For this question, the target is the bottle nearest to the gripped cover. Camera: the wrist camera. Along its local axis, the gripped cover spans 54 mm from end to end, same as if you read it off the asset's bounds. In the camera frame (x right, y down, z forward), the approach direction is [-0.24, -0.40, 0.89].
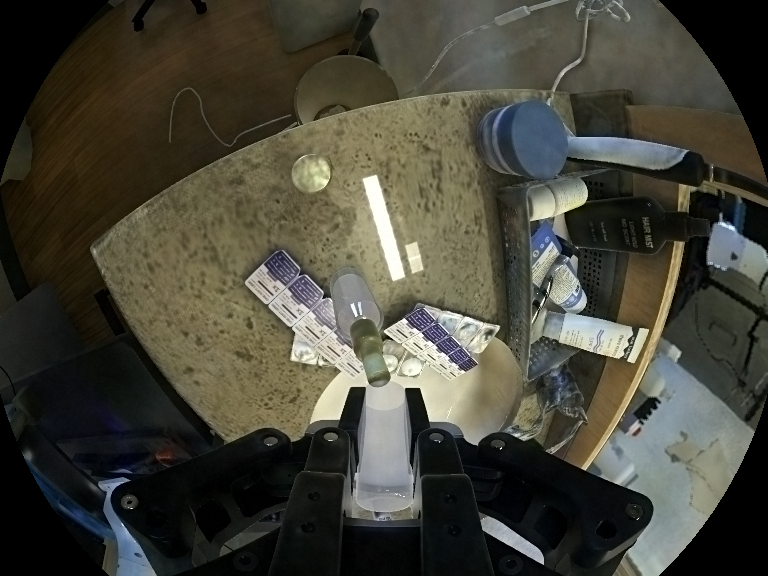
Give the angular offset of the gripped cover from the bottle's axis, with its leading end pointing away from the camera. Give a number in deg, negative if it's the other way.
+3

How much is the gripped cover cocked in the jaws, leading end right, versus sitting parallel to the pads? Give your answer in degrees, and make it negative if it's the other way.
-1

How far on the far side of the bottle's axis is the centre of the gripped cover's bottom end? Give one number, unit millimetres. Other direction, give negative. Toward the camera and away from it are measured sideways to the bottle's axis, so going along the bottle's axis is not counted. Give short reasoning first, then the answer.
Leading end at x=383, y=396, bottle at x=379, y=380
Gap along the axis ≈ 13.3 mm
Pushed straight on, it lands at x=377, y=377
Its miss has a component of 2.8 px towards the camera
Scale that way ≈ 1.38 px/mm
Offset = 2.8 / 1.38 = 2.0 mm
Answer: -2.0

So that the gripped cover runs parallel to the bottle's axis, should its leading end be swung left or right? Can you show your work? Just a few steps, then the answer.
Leading end at x=383, y=396
50 mm back along its center line: x=384, y=493
If it were straight, that would be at x=417, y=489
The difference has a component of 32.1 px left
At about 2.86 px/mm, that's 32.1 / 2.86 = 11.2 mm
Its tail end leans asin(11.2 / 50) = 13° that way, so its leading end points right
Answer: left
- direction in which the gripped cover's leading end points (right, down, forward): [0.00, -0.40, 0.91]
